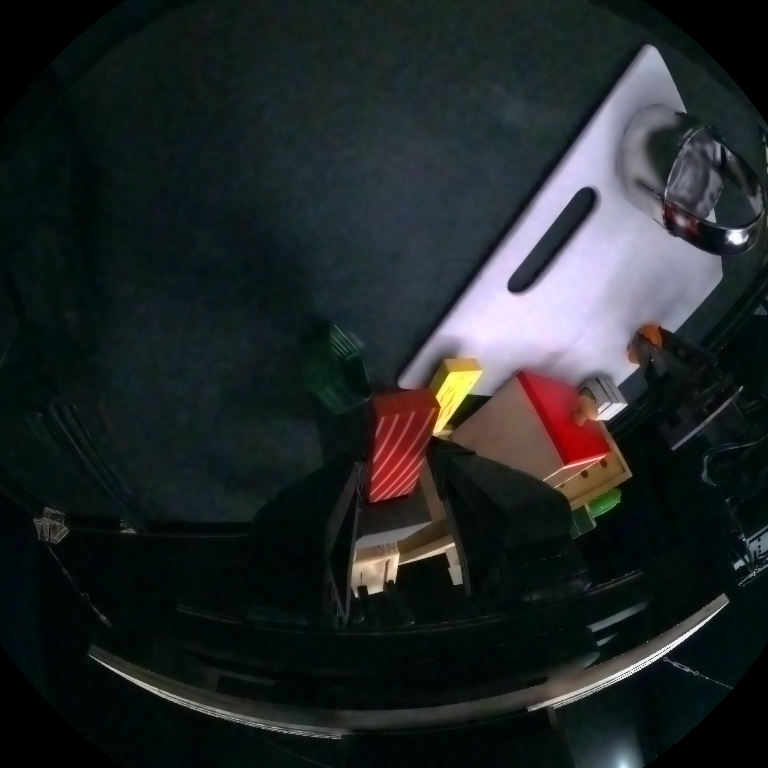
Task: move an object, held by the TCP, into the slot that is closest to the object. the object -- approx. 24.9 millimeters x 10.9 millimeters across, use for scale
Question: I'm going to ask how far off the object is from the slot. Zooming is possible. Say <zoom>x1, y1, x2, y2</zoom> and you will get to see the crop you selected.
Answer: <zoom>330, 360, 520, 550</zoom>
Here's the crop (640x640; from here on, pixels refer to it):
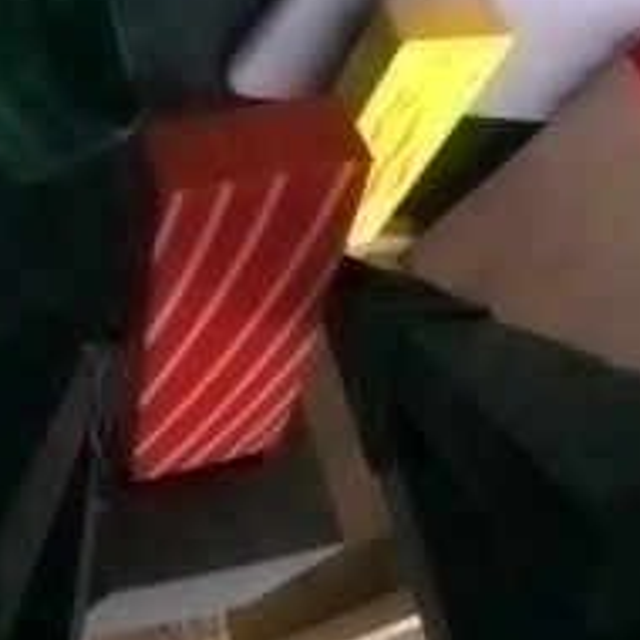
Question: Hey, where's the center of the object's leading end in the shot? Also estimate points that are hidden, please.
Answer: (196, 437)
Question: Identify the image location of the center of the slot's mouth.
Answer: (186, 445)
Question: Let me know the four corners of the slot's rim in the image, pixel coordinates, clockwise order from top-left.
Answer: (106, 423), (245, 404), (264, 465), (123, 489)
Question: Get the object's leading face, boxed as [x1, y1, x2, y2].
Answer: [114, 392, 278, 483]
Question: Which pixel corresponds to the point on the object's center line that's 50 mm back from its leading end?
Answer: (231, 270)
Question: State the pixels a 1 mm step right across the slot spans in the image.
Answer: 5.7
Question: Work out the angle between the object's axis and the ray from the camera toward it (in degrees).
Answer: 25.3°
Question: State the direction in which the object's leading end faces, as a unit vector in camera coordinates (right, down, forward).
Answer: [-0.07, 0.69, 0.72]
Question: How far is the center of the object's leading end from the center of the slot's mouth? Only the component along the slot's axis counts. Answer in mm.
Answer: 3.8 mm
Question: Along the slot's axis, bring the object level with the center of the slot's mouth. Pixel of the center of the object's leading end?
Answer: (189, 445)
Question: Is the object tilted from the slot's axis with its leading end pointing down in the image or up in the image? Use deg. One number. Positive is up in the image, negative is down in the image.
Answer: -3.0
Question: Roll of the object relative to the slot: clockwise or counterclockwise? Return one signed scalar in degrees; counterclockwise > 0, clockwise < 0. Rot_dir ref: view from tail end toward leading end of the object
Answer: -0.1
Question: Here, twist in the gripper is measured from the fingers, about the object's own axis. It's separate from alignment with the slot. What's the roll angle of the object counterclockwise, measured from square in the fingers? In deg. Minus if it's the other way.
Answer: 14.3
